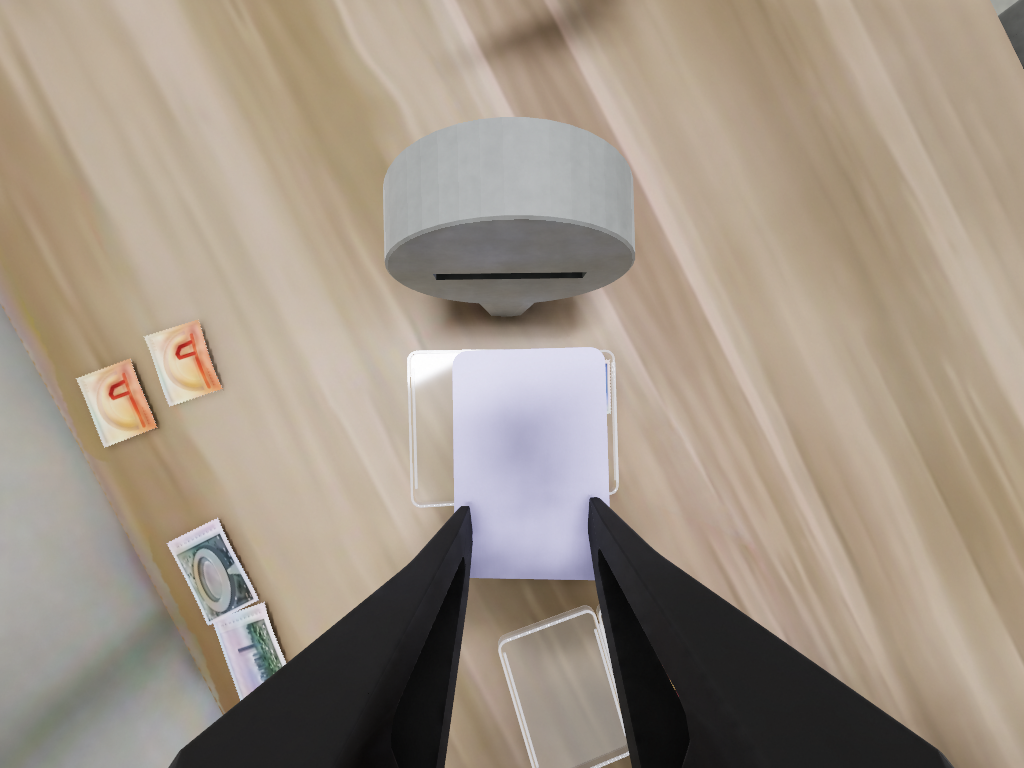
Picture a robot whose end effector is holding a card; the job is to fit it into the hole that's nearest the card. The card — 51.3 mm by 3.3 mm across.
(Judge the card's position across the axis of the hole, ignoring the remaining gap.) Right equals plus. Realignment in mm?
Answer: -5 mm
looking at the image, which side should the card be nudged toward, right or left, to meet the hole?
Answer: left
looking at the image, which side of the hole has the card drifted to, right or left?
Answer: right
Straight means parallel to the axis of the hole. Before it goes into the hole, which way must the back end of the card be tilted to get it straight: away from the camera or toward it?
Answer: The back end must be tilted 1.9° away from the camera.
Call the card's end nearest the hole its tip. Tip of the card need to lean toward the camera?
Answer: Yes
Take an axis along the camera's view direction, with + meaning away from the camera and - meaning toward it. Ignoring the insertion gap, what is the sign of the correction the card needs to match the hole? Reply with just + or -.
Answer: +
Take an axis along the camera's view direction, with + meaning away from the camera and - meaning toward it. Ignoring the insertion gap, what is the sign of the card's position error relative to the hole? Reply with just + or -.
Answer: -
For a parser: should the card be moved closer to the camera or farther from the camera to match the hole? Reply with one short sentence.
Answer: It should be moved farther from the camera.
